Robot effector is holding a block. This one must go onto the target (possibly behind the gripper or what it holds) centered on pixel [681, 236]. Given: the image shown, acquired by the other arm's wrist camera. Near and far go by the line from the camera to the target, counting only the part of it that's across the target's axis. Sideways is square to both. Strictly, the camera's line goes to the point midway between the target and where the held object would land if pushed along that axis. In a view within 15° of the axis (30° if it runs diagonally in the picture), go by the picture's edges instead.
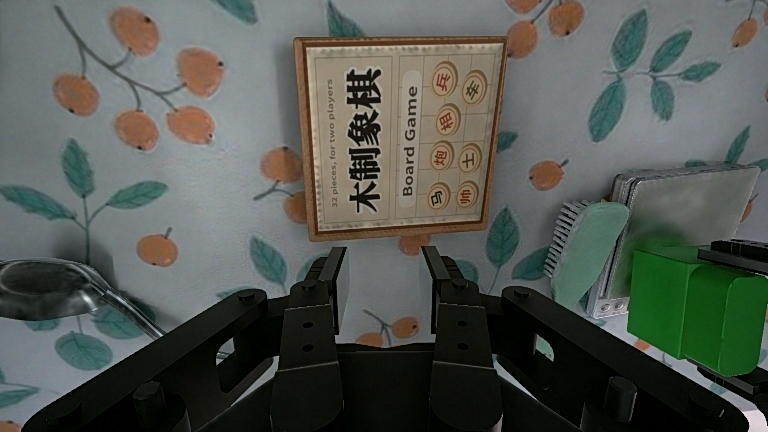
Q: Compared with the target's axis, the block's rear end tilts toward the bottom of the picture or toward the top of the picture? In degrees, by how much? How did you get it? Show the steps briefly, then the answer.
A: Leading end at (667, 288)
50 mm back along its center line: (748, 317)
If it were straight, that would be at (744, 335)
The difference has a component of 19.1 px toward the top of the picture
At about 1.79 px/mm, that's 19.1 / 1.79 = 10.7 mm
Its rear end leans asin(10.7 / 50) = 12° that way, so its leading end points toward the bottom of the picture
=> 12 degrees up
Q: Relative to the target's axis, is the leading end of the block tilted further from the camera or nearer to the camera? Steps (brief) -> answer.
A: If it were straight, the block would be seen about 58° from end-on
It's seen about 51° from end-on
Its rear end leans 58 - 51 = 7° nearer to the camera, so its leading end points further from the camera
=> Further
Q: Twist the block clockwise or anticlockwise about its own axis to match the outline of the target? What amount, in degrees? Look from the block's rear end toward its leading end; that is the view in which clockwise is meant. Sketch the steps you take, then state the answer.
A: Across its leading end, its midline runs from (663, 328) to (672, 246)
Matched to the target, that would run from (666, 327) to (669, 246)
So it's rolled about 5° clockwise
=> 5 degrees anticlockwise
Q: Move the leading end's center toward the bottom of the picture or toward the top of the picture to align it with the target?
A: Up
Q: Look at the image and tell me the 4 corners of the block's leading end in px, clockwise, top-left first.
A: (633, 248), (709, 244), (699, 324), (626, 331)
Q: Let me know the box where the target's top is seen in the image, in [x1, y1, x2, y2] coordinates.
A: [606, 165, 763, 301]
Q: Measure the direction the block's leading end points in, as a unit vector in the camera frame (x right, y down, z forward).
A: [-0.16, -0.14, 0.98]
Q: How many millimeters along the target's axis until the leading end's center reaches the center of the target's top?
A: 14.5 mm
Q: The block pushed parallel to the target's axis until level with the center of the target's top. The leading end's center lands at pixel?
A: (650, 277)
